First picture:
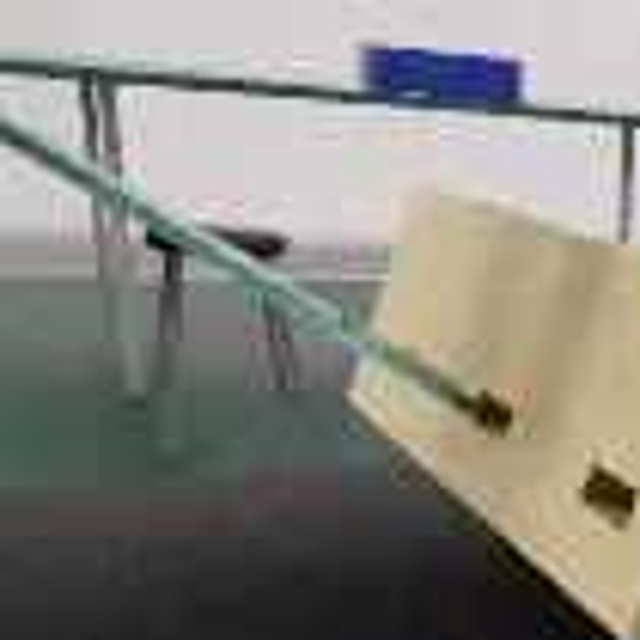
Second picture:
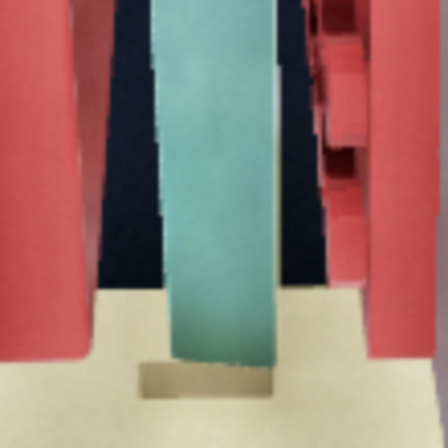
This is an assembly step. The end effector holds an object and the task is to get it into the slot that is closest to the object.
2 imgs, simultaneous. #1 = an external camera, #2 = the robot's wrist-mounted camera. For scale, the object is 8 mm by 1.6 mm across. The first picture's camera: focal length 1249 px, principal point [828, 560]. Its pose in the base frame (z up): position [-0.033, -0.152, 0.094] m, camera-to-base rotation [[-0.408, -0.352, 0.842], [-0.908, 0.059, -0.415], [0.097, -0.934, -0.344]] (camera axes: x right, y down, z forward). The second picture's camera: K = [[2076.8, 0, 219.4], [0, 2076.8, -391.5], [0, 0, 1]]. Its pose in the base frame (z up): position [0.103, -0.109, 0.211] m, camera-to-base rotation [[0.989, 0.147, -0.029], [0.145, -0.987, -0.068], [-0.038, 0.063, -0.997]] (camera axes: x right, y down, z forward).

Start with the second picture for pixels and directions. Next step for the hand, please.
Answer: Tilt the object's tail end 15° to the far side, pivoting on its leading end. Roll it 6° counterclockwise, as seen from its tail end. Shift the object 1.5 mm left. Then push it straight in.
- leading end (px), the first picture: [465, 401]
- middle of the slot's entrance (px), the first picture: [491, 416]
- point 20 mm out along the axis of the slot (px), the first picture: [310, 366]
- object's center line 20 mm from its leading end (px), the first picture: [300, 302]
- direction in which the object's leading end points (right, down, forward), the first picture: [0.65, 0.42, 0.63]
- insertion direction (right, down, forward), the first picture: [0.76, 0.19, 0.63]
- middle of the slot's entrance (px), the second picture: [205, 379]
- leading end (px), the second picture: [224, 356]
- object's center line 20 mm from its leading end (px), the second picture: [219, 186]
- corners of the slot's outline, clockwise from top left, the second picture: [137, 361], [273, 359], [274, 397], [135, 398]
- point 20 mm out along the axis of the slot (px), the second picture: [197, 161]
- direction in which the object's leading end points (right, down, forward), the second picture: [0.02, 0.80, 0.60]
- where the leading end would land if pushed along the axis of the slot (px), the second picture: [225, 385]
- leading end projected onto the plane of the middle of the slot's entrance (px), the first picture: [488, 407]
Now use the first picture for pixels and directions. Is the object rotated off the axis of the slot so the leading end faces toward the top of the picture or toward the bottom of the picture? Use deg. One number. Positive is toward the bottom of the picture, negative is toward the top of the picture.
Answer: 15
